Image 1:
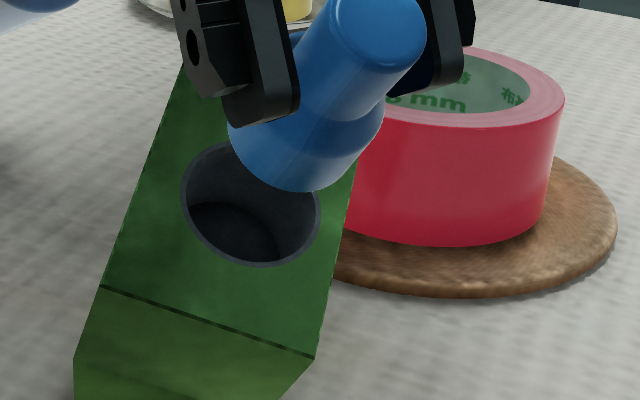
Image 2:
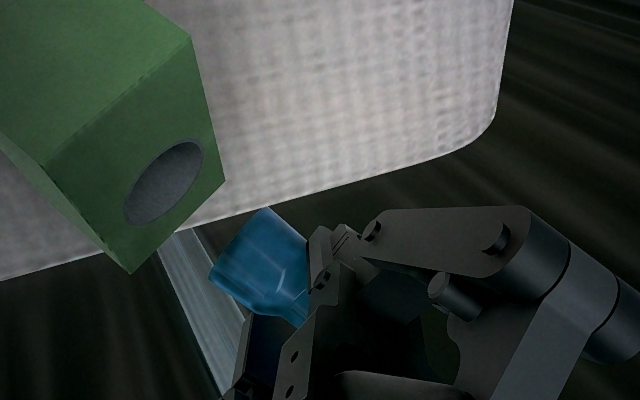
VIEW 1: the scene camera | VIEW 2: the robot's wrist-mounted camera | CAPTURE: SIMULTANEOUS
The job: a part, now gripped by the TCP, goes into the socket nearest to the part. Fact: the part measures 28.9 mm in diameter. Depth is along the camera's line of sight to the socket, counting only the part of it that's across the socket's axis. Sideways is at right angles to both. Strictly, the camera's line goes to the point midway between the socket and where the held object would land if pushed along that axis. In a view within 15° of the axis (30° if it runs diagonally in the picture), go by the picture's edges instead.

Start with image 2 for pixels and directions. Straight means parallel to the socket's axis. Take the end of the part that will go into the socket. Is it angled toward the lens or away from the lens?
Toward the lens

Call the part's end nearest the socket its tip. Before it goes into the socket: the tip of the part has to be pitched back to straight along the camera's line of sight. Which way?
Away from the lens

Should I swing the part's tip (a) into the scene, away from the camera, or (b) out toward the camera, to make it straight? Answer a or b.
a
